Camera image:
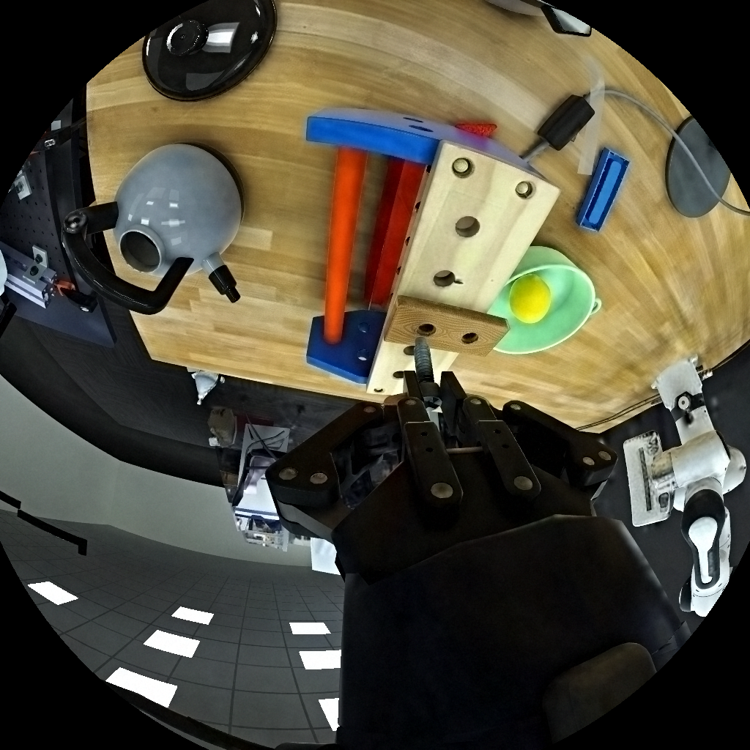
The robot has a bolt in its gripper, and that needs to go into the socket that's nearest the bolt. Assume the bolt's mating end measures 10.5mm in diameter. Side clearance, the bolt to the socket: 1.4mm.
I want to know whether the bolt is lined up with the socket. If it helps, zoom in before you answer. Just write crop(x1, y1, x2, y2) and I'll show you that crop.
crop(380, 310, 480, 410)
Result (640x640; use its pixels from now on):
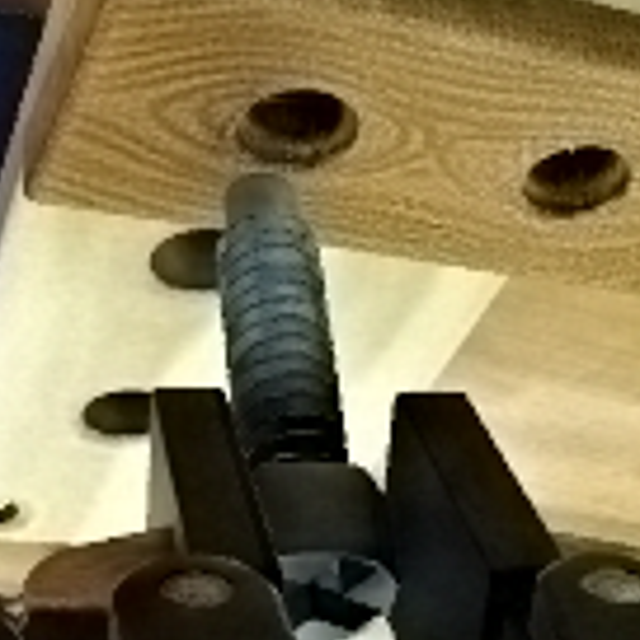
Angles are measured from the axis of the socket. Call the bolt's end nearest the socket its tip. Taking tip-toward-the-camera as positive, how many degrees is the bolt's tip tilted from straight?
-6 degrees
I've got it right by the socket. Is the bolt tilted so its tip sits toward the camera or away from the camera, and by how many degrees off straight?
Tip away from the camera, 6°
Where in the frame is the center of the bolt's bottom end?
(259, 196)
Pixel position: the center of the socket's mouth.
(296, 131)
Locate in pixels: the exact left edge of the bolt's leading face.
(222, 200)
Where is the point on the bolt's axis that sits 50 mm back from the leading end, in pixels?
(305, 582)
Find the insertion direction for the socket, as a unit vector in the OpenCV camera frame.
[0.00, -0.86, 0.51]
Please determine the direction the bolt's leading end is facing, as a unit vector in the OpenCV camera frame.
[0.01, -0.80, 0.60]
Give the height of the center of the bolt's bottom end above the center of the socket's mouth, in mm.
6.9 mm
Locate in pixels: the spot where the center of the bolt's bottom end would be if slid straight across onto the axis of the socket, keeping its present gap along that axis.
(303, 179)
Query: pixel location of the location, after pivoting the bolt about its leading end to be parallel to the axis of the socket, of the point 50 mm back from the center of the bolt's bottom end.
(302, 609)
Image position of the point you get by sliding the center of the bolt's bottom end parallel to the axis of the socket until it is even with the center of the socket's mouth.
(254, 148)
